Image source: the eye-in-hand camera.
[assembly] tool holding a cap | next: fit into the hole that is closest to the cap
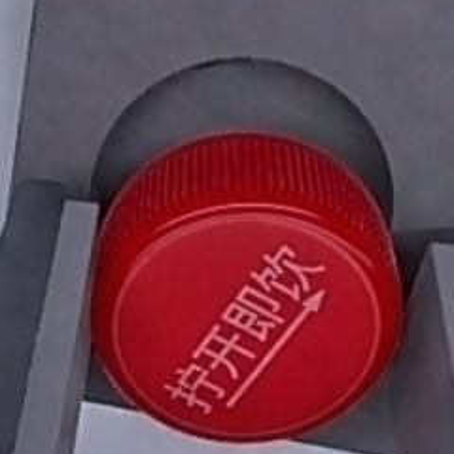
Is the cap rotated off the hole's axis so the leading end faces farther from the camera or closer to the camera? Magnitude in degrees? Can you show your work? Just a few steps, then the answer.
If it were straight, the cap would be seen about 25° from end-on
It's seen about 31° from end-on
Its rear end leans 31 - 25 = 6° farther from the camera, so its leading end points closer to the camera
Answer: 6 degrees closer
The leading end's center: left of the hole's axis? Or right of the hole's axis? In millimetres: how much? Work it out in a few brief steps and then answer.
Leading end at (243, 264), hole at (241, 210)
Gap along the axis ≈ 3.9 mm
Pushed straight in, it lands at (242, 249)
Its miss has a component of 0.4 px right
Scale that way ≈ 9.51 px/mm
Offset = 0.4 / 9.51 = 0.0 mm
Answer: 0.0 mm
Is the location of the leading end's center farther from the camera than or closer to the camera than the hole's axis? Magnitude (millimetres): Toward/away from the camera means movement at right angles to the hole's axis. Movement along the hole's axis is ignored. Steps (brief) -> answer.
Leading end at (243, 264), hole at (241, 210)
Gap along the axis ≈ 3.9 mm
Pushed straight in, it lands at (242, 249)
Its miss has a component of 38.7 px farther from the camera
Scale that way ≈ 8.83 px/mm
Offset = 38.7 / 8.83 = 4.4 mm
Answer: 4.4 mm farther
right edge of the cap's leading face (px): (387, 260)
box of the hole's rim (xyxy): [90, 57, 393, 343]
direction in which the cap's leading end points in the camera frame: [-0.01, -0.58, 0.81]
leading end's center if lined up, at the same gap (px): (241, 225)
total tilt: 7 degrees
